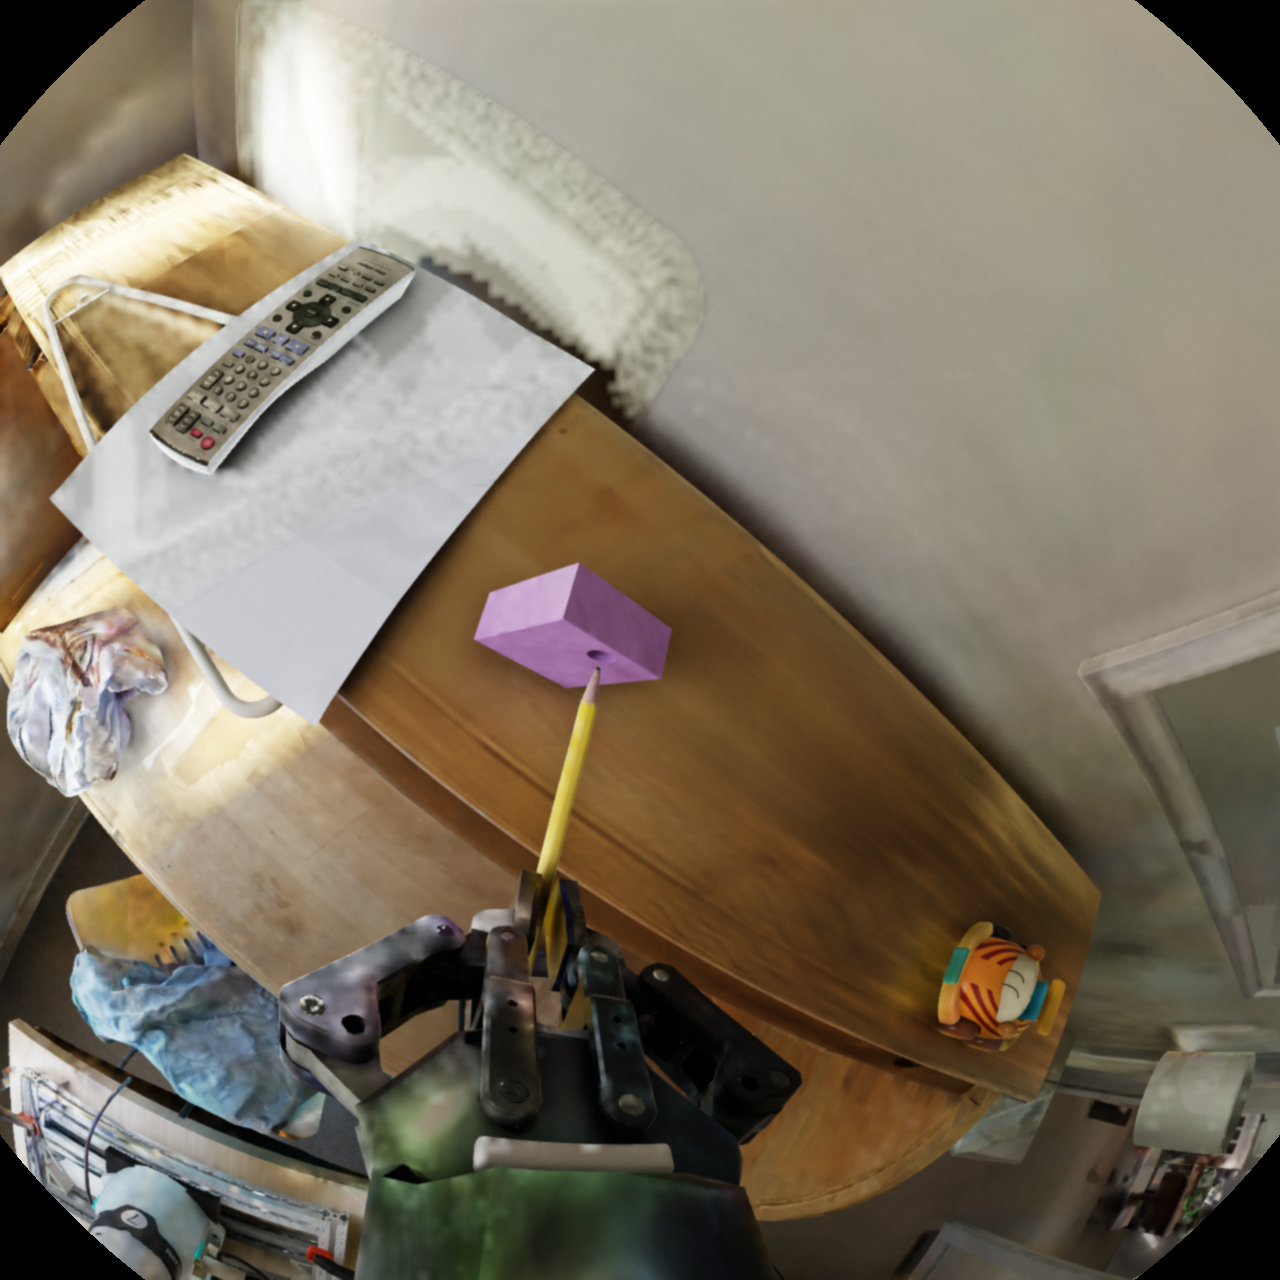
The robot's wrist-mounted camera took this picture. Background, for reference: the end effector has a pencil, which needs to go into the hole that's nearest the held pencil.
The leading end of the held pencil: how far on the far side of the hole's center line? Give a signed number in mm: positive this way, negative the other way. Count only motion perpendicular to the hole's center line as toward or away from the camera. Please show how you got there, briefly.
Leading end at (598, 667), hole at (601, 656)
Gap along the axis ≈ 3.8 mm
Pushed straight in, it lands at (600, 658)
Its miss has a component of 2.1 px further from the camera
Scale that way ≈ 0.87 px/mm
Offset = 2.1 / 0.87 = 2.4 mm
Answer: 2.4
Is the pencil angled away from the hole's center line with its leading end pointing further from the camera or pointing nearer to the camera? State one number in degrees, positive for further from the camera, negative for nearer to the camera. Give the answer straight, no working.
-1
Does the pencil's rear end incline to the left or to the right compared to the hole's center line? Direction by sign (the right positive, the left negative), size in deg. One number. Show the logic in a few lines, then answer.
Leading end at (598, 667)
50 mm back along its center line: (566, 788)
If it were straight, that would be at (568, 788)
The difference has a component of 2.7 px to the left
At about 2.66 px/mm, that's 2.7 / 2.66 = 1.0 mm
Its rear end leans asin(1.0 / 50) = 1° that way, so its leading end points to the right
Answer: -1
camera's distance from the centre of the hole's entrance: 22.3 cm
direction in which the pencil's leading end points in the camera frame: [0.22, -0.90, 0.38]
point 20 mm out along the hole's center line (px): (590, 703)
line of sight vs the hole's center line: 70 deg
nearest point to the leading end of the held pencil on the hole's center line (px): (599, 665)
